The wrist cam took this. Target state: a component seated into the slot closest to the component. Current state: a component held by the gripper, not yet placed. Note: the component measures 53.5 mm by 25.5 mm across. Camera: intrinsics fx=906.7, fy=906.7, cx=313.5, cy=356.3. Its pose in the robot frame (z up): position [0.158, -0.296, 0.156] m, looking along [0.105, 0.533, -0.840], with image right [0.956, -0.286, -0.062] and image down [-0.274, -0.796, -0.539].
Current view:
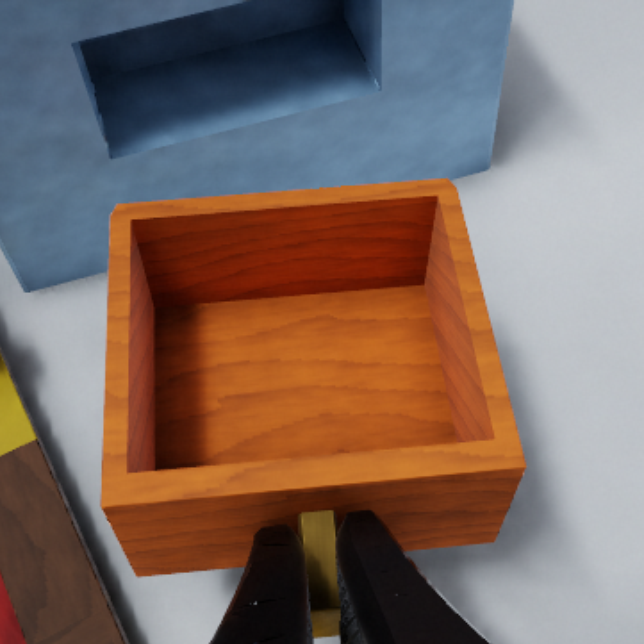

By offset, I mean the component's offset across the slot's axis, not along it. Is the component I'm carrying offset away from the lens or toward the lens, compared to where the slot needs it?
It's offset away from the lens.

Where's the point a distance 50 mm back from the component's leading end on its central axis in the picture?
(315, 518)

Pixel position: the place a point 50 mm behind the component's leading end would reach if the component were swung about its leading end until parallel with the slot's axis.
(384, 504)

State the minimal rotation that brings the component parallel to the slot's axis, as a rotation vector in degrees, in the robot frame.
[0, 0, 11]

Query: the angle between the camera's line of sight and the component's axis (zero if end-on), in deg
50 degrees

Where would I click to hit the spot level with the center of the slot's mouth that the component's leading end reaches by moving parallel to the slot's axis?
(232, 96)

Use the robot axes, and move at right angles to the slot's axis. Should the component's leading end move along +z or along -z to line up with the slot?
+z

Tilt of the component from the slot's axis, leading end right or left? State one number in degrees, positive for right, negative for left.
11

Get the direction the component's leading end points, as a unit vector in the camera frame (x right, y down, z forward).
[-0.10, -0.83, 0.54]

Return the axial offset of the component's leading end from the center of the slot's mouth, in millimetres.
37.3 mm

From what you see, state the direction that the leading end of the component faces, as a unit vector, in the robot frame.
[0.19, 0.98, 0.00]

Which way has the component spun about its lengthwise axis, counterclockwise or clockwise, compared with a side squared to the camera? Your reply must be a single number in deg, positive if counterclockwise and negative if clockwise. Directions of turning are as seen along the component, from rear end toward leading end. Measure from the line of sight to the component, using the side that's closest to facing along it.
-2

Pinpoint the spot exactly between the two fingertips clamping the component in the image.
(321, 580)

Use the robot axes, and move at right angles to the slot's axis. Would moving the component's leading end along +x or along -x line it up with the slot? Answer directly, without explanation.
+x

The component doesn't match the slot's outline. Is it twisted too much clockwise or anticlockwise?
clockwise

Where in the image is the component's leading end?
(286, 240)

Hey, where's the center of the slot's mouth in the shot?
(239, 69)

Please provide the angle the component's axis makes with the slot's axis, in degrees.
11 degrees
